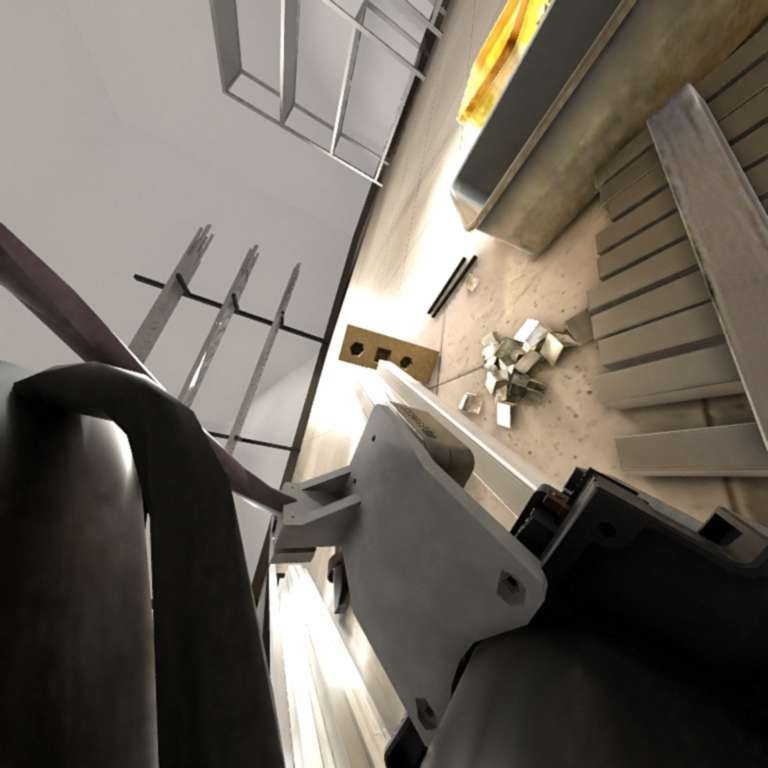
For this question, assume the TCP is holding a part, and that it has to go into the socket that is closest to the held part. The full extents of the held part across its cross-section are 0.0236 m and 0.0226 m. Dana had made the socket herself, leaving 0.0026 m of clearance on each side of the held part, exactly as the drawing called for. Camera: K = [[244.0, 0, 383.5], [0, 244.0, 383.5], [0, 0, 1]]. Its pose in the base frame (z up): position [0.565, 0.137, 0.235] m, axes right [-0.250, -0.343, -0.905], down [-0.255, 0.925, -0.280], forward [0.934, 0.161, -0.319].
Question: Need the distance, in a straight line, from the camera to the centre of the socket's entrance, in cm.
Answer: 44.7 cm

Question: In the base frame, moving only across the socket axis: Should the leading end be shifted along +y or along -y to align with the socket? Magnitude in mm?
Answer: -y, 15.6 mm

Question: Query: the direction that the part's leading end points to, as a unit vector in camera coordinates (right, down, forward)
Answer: [-0.30, -0.32, 0.90]

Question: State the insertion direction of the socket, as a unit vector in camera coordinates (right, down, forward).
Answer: [-0.25, -0.25, 0.93]

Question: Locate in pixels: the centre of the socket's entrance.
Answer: [382, 356]

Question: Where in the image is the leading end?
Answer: [383, 367]

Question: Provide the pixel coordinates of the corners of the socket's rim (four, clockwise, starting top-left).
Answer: [377, 346], [391, 350], [387, 365], [373, 362]

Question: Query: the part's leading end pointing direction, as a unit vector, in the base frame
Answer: [1.00, -0.05, 0.07]

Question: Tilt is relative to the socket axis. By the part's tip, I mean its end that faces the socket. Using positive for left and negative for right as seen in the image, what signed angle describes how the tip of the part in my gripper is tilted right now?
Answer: 3°

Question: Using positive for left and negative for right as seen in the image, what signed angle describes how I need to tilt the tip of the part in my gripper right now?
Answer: -3°

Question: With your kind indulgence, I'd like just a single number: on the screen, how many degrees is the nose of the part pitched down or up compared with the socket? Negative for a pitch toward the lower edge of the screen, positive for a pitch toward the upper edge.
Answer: +4°

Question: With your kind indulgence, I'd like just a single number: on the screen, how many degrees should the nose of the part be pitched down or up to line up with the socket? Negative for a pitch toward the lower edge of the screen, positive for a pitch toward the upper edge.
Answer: -4°

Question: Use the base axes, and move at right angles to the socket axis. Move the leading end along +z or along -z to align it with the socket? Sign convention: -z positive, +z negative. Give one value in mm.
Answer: +1.1

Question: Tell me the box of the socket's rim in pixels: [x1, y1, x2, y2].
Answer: [373, 346, 391, 365]

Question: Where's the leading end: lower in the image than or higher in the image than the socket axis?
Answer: Lower

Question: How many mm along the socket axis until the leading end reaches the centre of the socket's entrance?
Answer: Hard to tell at this size: roughly 10 to 55 mm. A closer look would settle it.

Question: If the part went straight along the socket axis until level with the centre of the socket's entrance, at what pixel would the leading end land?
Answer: [379, 364]
